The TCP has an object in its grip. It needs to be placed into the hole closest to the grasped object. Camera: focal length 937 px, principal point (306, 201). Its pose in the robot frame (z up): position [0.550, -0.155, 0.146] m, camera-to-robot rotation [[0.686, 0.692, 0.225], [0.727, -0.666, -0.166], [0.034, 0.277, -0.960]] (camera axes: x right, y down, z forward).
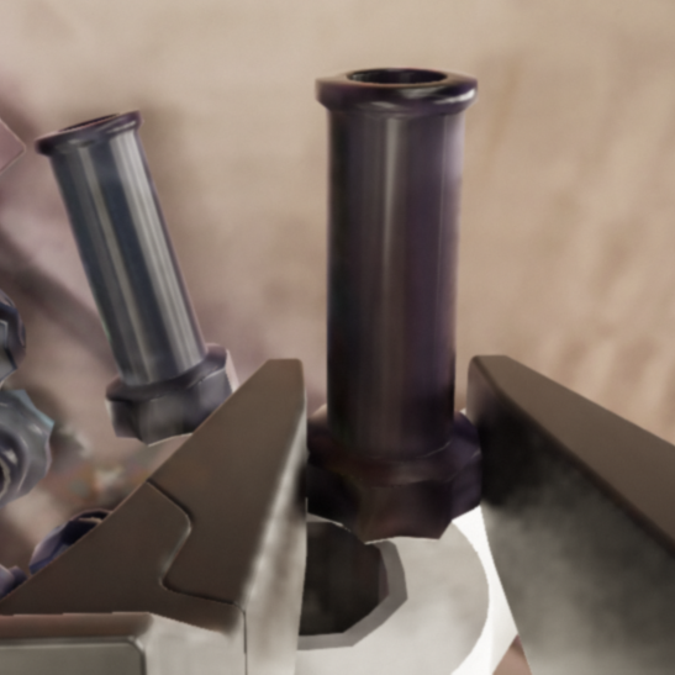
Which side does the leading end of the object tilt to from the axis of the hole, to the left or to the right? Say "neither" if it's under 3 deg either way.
neither
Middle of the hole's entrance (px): (300, 573)
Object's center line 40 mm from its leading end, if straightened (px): (400, 136)
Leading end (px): (389, 493)

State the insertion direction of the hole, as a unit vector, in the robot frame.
[0.72, -0.69, 0.00]
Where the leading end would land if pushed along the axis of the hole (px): (385, 595)

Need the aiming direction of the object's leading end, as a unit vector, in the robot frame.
[0.73, -0.68, 0.00]

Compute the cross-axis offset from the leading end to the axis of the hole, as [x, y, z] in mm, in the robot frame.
[-6.6, -6.9, -4.0]

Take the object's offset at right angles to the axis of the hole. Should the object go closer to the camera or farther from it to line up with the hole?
Farther

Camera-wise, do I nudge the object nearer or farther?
farther
